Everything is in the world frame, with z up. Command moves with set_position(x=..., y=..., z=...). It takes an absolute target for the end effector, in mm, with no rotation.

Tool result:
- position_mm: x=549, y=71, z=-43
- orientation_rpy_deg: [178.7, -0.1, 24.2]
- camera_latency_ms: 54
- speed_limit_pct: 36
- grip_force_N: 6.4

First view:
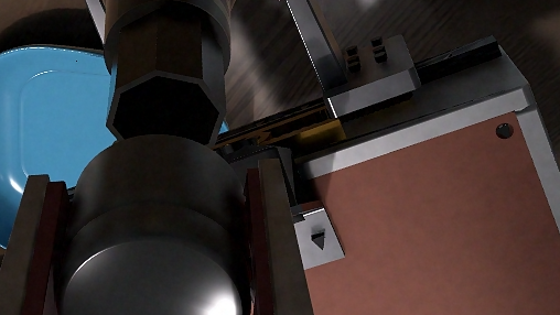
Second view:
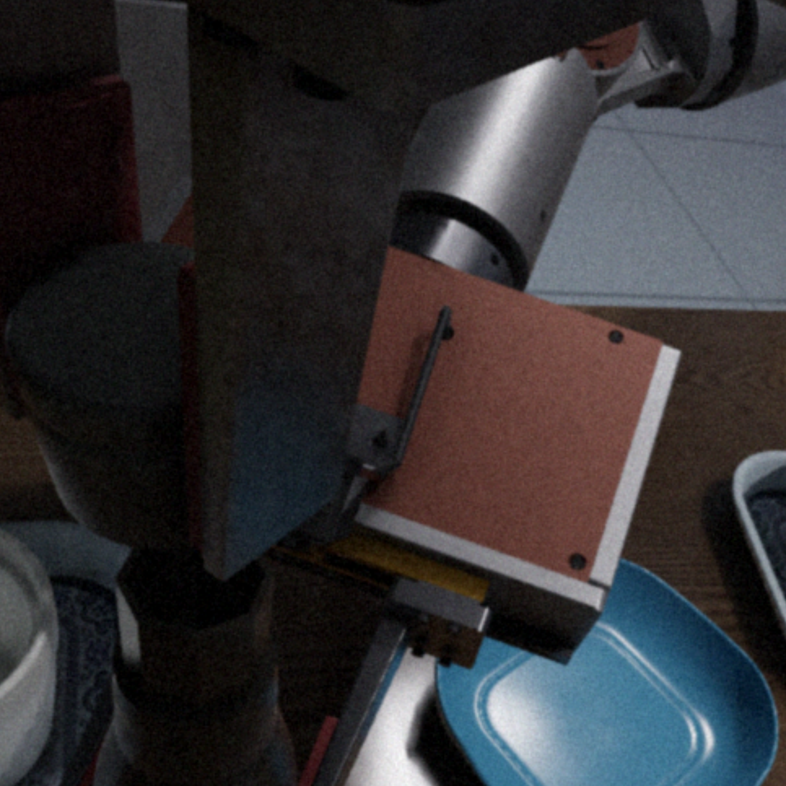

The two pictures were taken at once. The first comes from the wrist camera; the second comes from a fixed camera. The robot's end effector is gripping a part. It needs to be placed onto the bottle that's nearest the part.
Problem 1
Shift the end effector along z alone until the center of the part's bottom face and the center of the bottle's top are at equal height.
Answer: set_position(x=549, y=71, z=-74)
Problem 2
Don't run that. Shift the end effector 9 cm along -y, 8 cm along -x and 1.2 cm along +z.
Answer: set_position(x=469, y=-19, z=-31)
